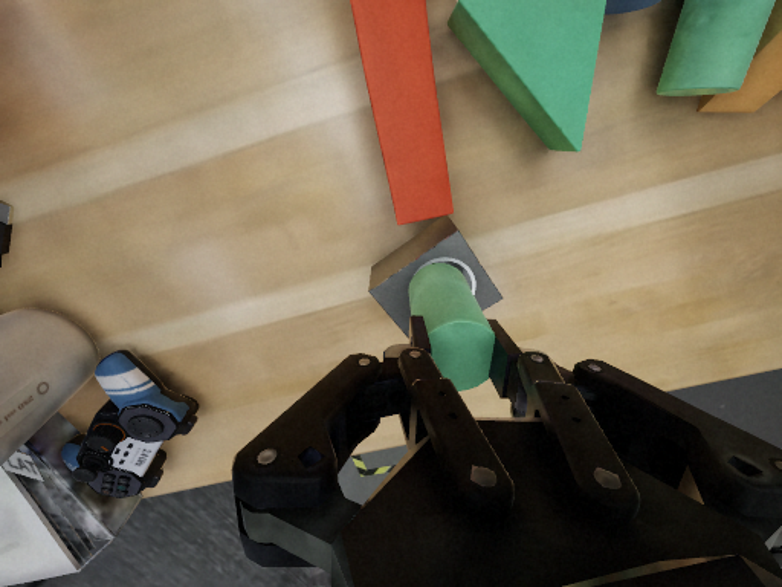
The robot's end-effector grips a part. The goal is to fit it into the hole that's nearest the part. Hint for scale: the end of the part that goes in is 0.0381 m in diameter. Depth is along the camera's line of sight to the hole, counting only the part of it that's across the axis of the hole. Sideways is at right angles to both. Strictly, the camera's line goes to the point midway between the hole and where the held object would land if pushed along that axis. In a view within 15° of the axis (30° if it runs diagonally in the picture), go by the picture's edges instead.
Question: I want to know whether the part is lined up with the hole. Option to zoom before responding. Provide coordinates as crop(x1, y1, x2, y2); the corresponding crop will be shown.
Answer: crop(380, 240, 540, 400)
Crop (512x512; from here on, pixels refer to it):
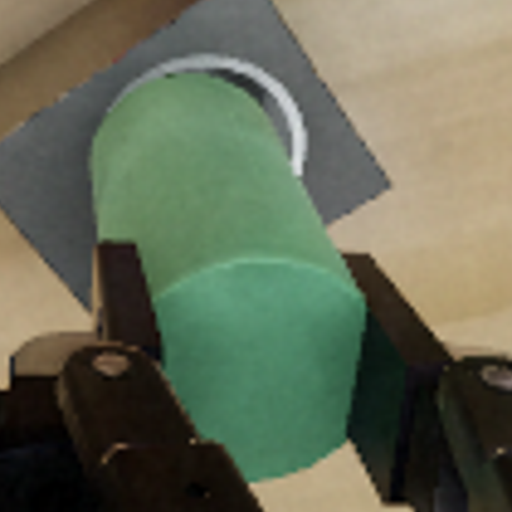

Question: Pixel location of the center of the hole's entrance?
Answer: (199, 155)

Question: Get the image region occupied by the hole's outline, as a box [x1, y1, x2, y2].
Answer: [106, 66, 293, 236]

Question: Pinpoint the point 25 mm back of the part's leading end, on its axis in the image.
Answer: (200, 216)

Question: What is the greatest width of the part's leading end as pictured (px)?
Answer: 187

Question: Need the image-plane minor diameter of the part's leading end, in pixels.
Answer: 166

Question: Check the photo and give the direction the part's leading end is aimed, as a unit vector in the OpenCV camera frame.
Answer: [0.00, -0.43, 0.90]

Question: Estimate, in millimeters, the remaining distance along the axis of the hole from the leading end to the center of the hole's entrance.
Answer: 3.5 mm

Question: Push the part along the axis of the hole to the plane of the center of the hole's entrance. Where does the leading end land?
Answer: (180, 152)
